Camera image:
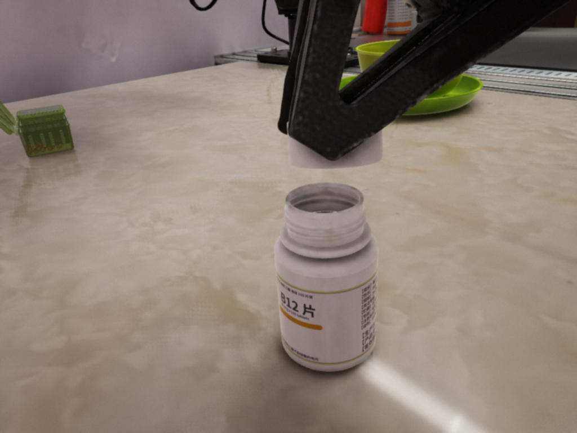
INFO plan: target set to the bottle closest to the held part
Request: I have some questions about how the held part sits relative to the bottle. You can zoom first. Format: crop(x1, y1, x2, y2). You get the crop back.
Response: crop(240, 60, 430, 250)
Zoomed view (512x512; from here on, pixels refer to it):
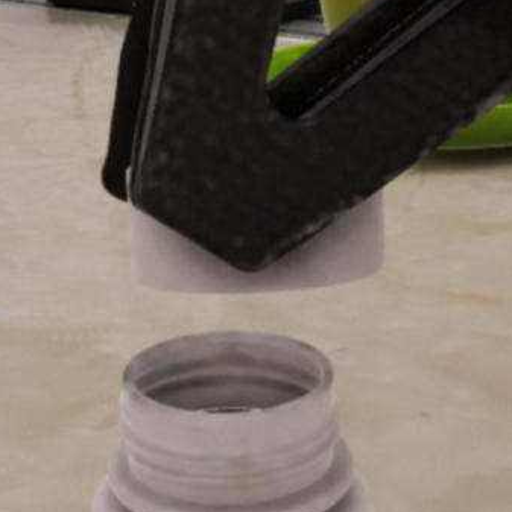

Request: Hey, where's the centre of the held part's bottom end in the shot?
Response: (257, 271)

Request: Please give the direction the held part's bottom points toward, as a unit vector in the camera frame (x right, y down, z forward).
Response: [0.07, 0.96, 0.27]

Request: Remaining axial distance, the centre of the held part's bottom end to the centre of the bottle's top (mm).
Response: 10.3 mm

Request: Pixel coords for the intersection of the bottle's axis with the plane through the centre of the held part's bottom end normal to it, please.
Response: (224, 285)

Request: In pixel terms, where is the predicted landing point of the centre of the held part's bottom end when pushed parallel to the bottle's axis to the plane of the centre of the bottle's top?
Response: (258, 354)

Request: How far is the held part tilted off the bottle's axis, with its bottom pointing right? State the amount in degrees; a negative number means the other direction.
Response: 1

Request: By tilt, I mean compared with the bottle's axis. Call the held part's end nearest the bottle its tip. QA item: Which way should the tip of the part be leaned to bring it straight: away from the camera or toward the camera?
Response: The tip should be leaned 11° away from the camera.

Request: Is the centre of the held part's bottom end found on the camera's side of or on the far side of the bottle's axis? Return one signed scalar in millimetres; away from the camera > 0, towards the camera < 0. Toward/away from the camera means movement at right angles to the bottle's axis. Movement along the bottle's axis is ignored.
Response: 4.0

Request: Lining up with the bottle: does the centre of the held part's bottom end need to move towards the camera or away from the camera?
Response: towards
